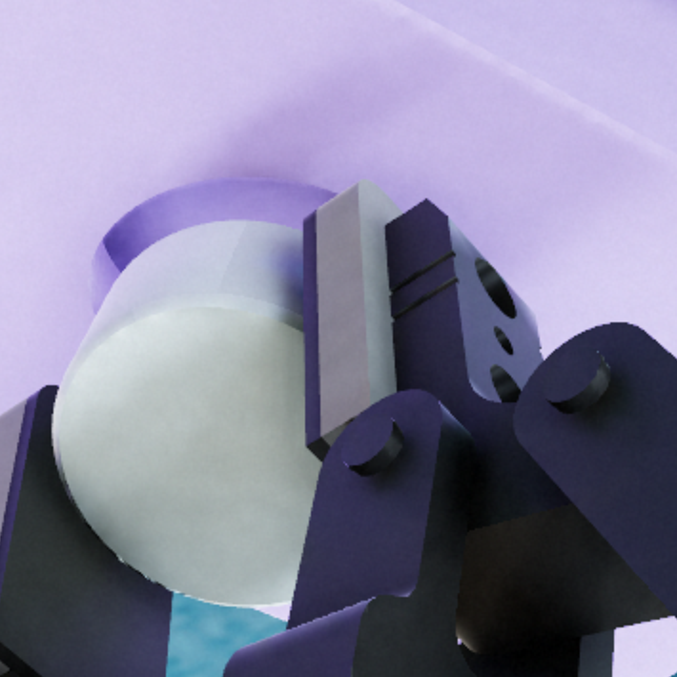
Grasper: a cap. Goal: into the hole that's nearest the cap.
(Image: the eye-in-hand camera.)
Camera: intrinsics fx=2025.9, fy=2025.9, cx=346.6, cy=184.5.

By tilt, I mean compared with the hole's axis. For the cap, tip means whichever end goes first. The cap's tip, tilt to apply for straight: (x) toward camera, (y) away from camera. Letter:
x
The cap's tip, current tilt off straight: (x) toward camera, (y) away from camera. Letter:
y
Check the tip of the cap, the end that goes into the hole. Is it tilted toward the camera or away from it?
Away from it
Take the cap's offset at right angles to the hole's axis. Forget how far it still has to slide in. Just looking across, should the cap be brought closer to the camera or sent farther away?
farther away
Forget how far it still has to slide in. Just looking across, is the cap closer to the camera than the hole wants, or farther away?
closer
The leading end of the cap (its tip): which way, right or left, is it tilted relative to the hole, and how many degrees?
Right, 8.7°
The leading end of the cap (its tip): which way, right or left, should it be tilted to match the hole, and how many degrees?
Left, 8.7°
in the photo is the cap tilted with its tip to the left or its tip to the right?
right
